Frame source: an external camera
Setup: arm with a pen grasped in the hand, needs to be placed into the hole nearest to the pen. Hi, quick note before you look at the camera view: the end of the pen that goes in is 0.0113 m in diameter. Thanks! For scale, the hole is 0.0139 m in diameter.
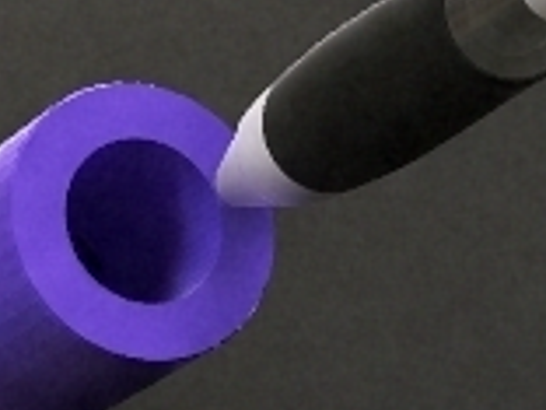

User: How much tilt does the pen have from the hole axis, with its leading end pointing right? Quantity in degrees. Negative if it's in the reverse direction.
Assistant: 3

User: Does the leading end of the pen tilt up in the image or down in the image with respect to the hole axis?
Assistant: Up

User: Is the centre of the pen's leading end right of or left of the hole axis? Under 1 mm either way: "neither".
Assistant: Right

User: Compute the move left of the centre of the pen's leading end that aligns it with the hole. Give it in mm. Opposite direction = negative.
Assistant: 8.2

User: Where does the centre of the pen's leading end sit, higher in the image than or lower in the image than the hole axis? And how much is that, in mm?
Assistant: Higher, 4.0 mm
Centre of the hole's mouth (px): [144, 220]
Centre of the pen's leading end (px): [236, 183]
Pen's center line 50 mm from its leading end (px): [490, 22]
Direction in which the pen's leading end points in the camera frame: [-0.33, 0.21, 0.92]

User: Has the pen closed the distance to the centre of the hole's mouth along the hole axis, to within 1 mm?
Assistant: Yes
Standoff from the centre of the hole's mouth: 0.2 mm
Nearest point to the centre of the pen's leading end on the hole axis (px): [145, 220]
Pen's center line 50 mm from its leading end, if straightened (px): [518, 1]
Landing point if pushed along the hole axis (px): [235, 184]
